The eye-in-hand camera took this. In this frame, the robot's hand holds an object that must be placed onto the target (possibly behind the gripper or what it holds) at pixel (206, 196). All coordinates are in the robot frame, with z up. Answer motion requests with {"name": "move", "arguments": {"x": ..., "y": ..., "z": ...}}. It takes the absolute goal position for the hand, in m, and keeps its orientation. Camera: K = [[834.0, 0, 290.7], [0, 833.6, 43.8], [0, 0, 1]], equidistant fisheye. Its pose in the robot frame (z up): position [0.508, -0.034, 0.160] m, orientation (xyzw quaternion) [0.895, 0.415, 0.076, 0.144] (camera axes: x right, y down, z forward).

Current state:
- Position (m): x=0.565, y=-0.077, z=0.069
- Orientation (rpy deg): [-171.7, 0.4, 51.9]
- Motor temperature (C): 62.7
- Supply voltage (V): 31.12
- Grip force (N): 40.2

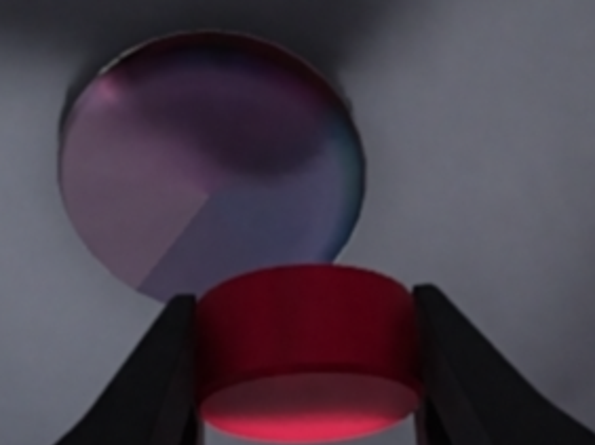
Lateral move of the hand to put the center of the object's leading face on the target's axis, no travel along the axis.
{"name": "move", "arguments": {"x": 0.555, "y": -0.089, "z": 0.069}}
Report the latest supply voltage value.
31.12 V
